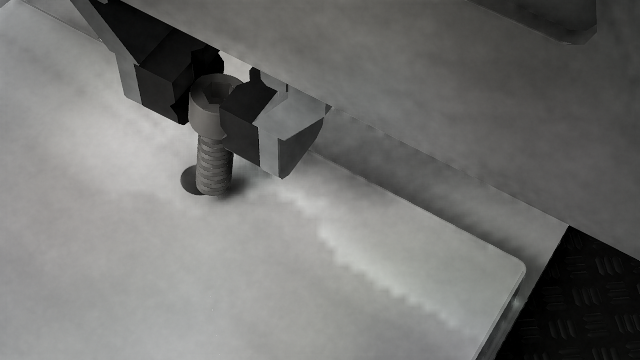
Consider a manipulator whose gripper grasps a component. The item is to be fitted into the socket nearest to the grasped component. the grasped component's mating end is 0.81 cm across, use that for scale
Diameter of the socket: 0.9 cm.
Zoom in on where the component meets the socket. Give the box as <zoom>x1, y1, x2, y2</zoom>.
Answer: <zoom>140, 90, 290, 240</zoom>
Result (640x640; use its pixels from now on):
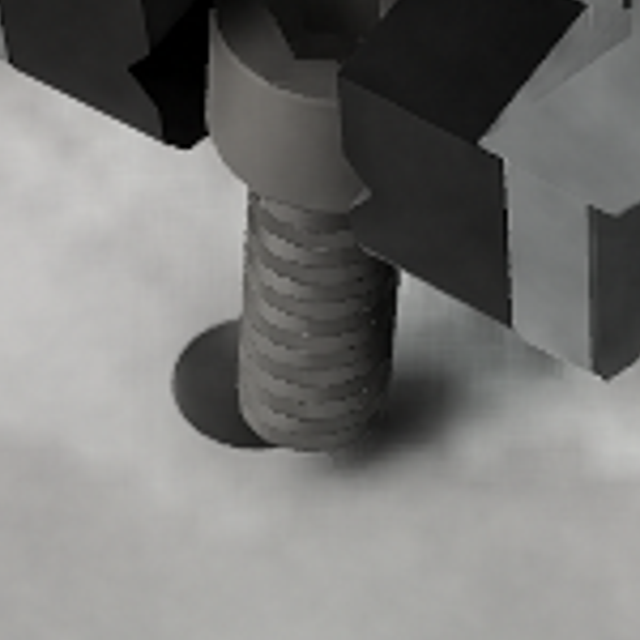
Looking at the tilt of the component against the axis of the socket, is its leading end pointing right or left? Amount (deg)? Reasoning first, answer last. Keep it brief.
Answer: Leading end at (312, 396)
20 mm back along its center line: (332, 132)
If it were straight, that would be at (314, 156)
The difference has a component of 18.8 px right
At about 19.84 px/mm, that's 18.8 / 19.84 = 0.9 mm
Its rear end leans asin(0.9 / 20) = 3° that way, so its leading end points left
So: left, 3°
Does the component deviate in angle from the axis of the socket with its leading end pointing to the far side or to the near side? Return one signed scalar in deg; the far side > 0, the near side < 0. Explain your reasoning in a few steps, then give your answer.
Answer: Leading end at (312, 396)
20 mm back along its center line: (332, 132)
If it were straight, that would be at (314, 156)
The difference has a component of 25.6 px to the far side
At about 15.04 px/mm, that's 25.6 / 15.04 = 1.7 mm
Its rear end leans asin(1.7 / 20) = 5° that way, so its leading end points to the near side
So: -5
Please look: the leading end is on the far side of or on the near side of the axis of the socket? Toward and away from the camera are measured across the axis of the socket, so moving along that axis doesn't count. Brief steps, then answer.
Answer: Leading end at (312, 396), socket at (257, 381)
Gap along the axis ≈ 1.9 mm
Pushed straight in, it lands at (312, 418)
Its miss has a component of 37.2 px to the near side
Scale that way ≈ 14.6 px/mm
Offset = 37.2 / 14.6 = 2.5 mm
So: near side
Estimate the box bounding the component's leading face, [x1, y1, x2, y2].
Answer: [236, 341, 388, 452]
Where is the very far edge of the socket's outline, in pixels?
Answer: (258, 316)
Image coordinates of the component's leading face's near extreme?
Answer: (313, 453)
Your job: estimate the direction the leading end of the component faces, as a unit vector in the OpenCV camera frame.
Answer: [-0.12, 0.67, 0.73]
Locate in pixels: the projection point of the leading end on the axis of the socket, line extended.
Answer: (257, 359)
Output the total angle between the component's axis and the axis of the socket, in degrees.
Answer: 6°
